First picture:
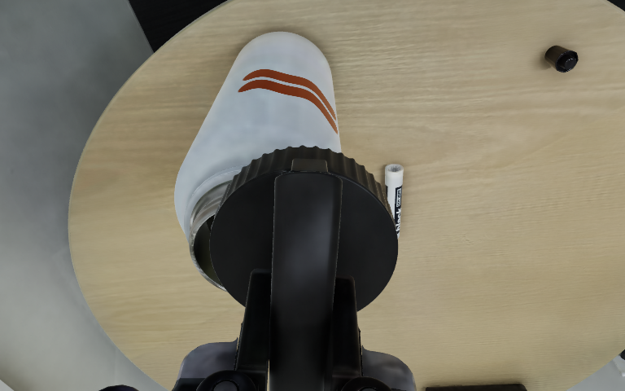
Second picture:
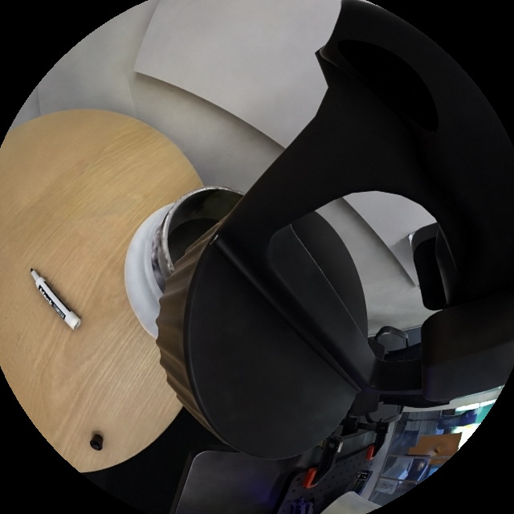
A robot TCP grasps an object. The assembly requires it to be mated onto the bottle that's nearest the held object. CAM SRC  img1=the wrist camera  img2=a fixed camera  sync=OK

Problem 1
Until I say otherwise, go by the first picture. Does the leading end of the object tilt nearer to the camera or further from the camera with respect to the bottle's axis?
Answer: Further

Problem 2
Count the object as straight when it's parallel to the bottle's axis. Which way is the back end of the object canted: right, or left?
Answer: It's canted left.

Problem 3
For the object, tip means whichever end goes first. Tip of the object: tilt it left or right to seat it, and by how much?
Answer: Left by 2°

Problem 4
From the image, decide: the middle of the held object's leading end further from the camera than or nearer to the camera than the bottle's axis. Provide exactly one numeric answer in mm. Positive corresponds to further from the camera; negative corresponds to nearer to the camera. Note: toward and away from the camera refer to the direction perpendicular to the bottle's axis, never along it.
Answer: -26.9

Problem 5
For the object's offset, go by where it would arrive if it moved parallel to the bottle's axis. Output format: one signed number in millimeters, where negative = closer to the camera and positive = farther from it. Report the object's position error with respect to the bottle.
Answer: -26.9
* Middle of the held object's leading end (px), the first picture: (305, 225)
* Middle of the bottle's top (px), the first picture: (253, 254)
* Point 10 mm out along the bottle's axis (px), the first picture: (250, 270)
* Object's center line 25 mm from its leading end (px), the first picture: (303, 262)
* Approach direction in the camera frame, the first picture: [0.00, -0.56, 0.83]
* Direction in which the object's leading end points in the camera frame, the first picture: [0.01, -0.44, 0.90]
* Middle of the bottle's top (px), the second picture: (236, 241)
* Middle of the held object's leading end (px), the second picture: (269, 328)
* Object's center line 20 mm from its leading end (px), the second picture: (323, 325)
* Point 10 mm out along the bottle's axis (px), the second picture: (249, 230)
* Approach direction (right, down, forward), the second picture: [-0.53, 0.36, 0.77]
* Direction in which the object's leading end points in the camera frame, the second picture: [-0.63, 0.27, 0.73]
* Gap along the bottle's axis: 9.4 mm
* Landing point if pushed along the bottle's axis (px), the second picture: (253, 329)
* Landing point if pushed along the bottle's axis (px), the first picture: (305, 211)

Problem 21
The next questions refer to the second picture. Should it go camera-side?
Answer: No.

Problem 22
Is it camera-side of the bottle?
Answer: Yes.
